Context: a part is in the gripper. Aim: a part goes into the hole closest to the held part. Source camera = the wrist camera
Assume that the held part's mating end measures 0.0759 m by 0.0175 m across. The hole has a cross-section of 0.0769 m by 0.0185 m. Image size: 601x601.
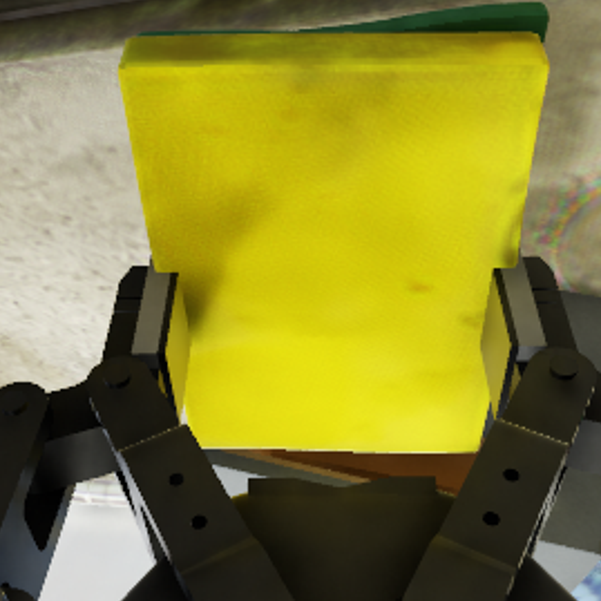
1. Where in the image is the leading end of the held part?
(332, 430)
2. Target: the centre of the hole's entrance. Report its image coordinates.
(382, 453)
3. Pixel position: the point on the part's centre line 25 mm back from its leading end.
(332, 367)
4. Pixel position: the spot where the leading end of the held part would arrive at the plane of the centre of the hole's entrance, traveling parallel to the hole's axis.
(333, 456)
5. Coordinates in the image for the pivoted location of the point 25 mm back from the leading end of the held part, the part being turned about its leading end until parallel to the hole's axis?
(332, 385)
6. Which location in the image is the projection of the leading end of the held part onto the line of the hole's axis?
(385, 427)
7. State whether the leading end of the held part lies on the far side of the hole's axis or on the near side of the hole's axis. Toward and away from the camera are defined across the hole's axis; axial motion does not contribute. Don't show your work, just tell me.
near side
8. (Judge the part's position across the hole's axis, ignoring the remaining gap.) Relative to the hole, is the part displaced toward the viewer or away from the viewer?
Toward the viewer
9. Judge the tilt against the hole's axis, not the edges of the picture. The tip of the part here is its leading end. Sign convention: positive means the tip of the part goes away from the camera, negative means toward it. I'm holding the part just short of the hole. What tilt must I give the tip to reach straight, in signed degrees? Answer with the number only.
13
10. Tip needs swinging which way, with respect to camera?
Away from the camera.
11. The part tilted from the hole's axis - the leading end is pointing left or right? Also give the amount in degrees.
0°
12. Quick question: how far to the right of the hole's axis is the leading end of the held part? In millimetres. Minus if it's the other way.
-14.0
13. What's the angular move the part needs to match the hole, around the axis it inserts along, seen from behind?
13 degrees clockwise
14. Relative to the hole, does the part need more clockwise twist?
Yes.
